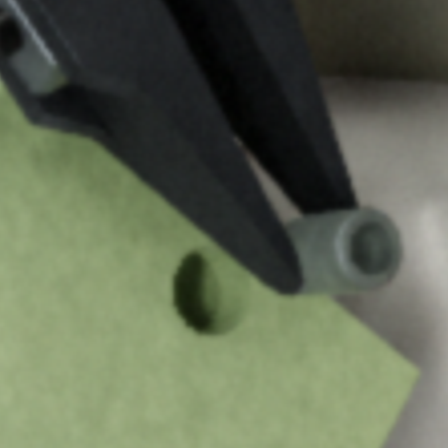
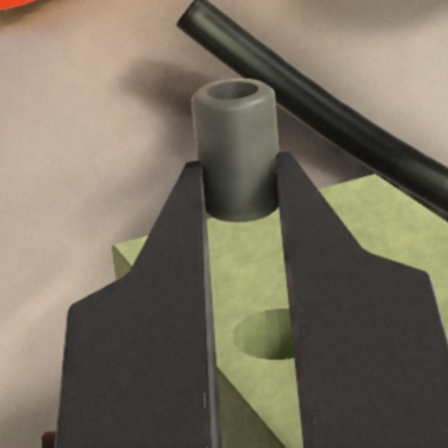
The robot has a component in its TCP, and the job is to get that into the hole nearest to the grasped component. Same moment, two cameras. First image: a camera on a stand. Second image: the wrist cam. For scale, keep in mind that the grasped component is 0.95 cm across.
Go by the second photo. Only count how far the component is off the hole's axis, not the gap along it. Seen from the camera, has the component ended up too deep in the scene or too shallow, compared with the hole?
Too shallow

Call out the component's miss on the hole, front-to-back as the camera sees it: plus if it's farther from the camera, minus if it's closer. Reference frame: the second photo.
-2 mm

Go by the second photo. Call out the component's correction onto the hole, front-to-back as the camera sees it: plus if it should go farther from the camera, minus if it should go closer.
+2 mm

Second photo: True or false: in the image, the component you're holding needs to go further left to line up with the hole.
False

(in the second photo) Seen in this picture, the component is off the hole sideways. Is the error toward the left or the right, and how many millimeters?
Toward the left, 3 mm
